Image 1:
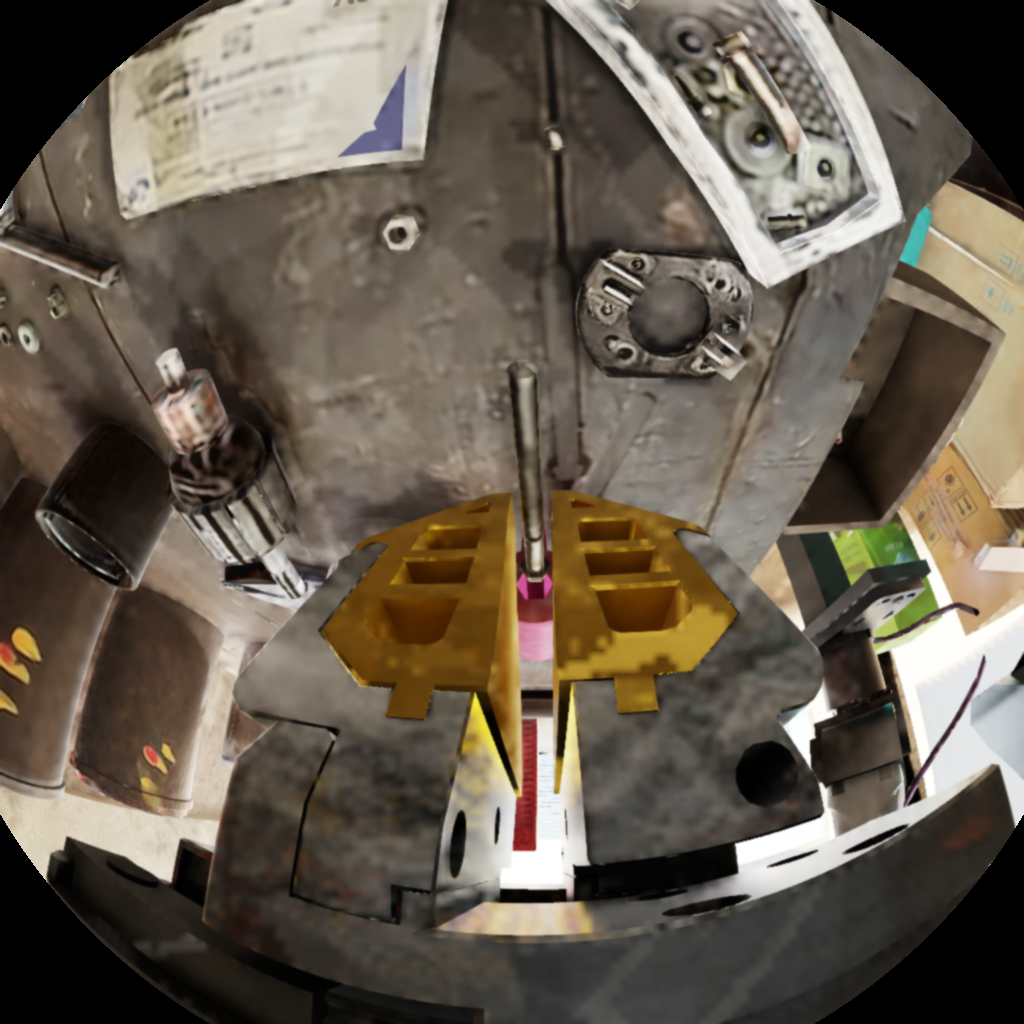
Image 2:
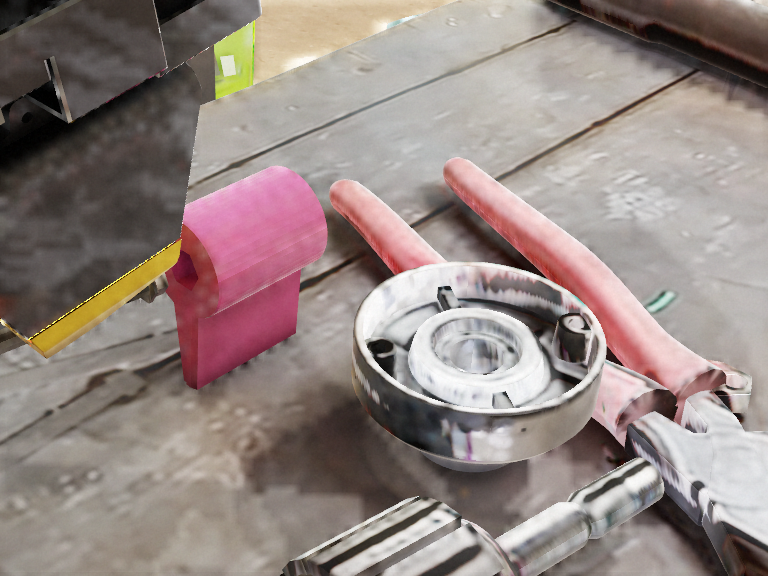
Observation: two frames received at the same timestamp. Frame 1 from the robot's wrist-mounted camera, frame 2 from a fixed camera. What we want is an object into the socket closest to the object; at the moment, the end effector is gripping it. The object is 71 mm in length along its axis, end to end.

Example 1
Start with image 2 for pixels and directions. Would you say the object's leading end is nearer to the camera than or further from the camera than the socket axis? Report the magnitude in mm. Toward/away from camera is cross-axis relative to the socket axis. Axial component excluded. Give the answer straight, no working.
Further, 0.5 mm

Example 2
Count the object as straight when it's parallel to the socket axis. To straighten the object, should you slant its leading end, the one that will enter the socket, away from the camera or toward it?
toward

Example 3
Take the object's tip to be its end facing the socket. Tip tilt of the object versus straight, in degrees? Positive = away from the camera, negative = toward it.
+3°

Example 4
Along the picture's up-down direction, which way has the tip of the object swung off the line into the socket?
Downward

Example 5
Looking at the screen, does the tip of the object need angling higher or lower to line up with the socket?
Higher
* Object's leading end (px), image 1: (535,572)
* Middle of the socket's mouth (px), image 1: (534,584)
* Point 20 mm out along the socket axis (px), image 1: (532,547)
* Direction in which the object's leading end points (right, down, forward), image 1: [0.08, 0.56, 0.83]
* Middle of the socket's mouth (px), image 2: (182,268)
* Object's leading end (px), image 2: (159,279)
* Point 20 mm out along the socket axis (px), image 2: (112,302)
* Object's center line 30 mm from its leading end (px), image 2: (47,323)
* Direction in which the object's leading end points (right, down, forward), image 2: [0.67, -0.32, 0.66]
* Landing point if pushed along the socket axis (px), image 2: (181,268)
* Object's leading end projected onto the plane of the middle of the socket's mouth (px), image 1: (536,583)
